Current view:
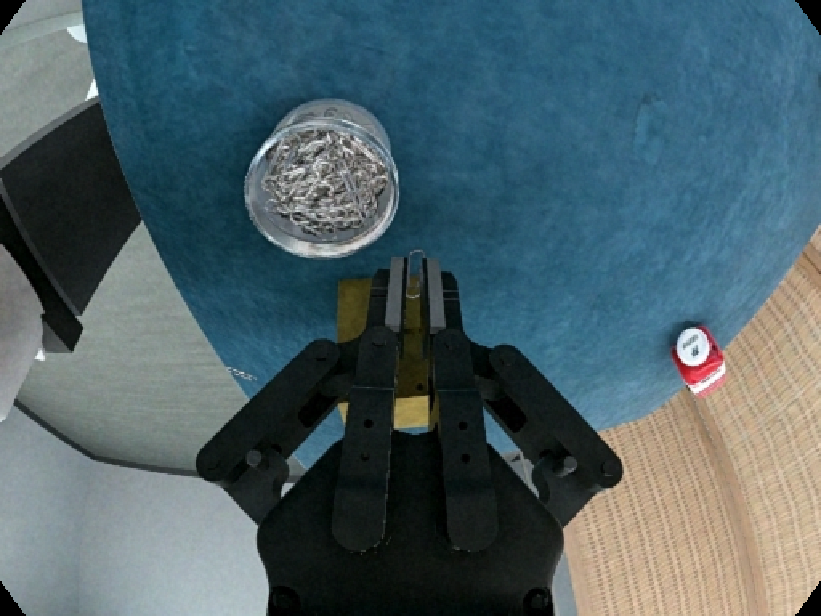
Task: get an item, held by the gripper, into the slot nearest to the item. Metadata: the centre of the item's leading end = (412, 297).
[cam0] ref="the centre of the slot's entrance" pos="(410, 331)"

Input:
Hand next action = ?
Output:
It's lined up and straight, so slide it straight in.

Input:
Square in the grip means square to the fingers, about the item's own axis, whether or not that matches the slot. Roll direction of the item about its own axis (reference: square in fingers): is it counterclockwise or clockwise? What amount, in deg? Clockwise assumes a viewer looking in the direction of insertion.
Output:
Can't tell exactly from this view: somewhere between 3° counterclockwise and 36° counterclockwise. A closer look or another angle would help.

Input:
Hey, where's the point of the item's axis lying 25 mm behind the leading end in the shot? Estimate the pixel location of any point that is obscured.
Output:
(415, 256)

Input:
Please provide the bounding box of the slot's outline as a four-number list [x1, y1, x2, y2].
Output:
[400, 327, 420, 334]

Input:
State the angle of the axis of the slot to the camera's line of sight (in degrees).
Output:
38°

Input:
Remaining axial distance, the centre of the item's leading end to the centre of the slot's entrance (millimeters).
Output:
24.7 mm

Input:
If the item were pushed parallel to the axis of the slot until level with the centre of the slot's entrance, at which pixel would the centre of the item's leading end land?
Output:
(410, 330)
